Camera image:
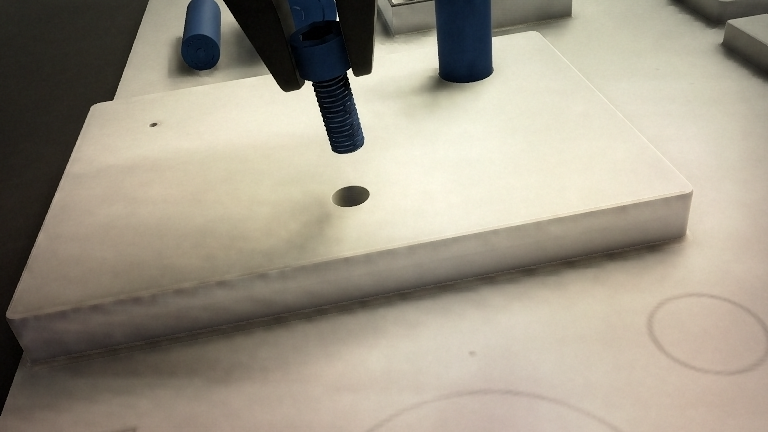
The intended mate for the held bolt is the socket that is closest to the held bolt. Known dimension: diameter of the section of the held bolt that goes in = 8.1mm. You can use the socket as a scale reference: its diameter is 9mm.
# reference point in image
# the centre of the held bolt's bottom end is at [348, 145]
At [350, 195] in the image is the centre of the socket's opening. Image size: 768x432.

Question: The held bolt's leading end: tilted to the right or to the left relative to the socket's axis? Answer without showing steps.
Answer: right
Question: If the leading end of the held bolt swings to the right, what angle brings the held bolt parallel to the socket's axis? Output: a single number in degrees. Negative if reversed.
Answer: -6.0
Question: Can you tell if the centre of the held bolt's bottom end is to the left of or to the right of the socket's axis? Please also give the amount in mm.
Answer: right, 1.4 mm
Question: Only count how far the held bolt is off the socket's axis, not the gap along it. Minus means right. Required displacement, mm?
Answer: 1.4 mm
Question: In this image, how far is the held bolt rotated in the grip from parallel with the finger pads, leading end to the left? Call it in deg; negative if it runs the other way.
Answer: +0.7
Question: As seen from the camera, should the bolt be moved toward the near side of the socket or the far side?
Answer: near
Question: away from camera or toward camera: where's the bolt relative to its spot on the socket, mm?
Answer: away from camera, 4.1 mm
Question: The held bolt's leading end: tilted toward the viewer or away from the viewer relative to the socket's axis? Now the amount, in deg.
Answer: away, 3.1°
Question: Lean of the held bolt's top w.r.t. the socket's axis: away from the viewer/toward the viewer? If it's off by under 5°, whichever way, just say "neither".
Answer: neither
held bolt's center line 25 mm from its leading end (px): [320, 48]
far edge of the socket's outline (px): [348, 185]
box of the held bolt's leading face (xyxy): [331, 135, 365, 155]
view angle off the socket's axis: 57.2°
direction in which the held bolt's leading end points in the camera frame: [0.20, 0.76, 0.61]
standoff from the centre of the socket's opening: 11.3 mm
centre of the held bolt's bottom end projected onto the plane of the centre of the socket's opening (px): [354, 186]
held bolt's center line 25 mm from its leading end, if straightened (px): [332, 43]
